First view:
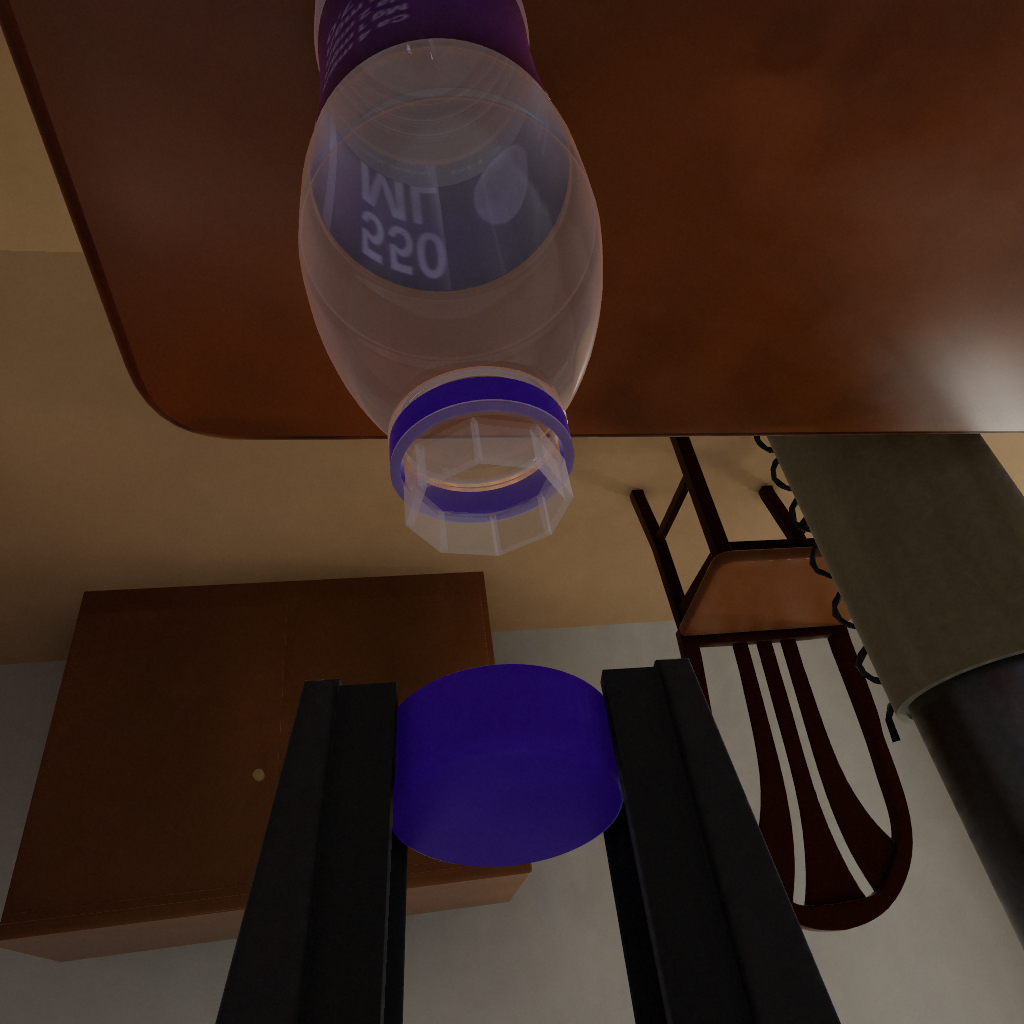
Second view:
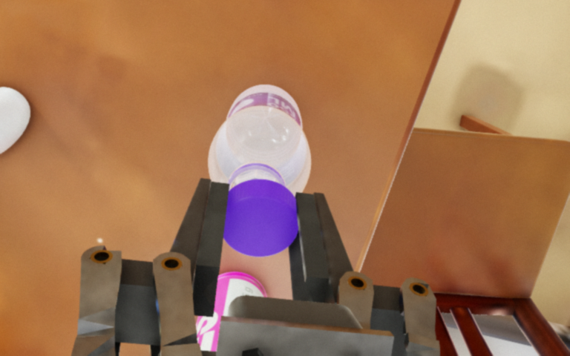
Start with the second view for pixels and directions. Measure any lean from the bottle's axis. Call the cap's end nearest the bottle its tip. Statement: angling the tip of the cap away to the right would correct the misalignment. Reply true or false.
true
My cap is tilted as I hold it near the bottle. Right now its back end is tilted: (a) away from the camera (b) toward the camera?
a
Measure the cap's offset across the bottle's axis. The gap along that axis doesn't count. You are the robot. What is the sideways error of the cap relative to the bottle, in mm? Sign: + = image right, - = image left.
+3 mm
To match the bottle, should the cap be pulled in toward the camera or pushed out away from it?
Pushed out
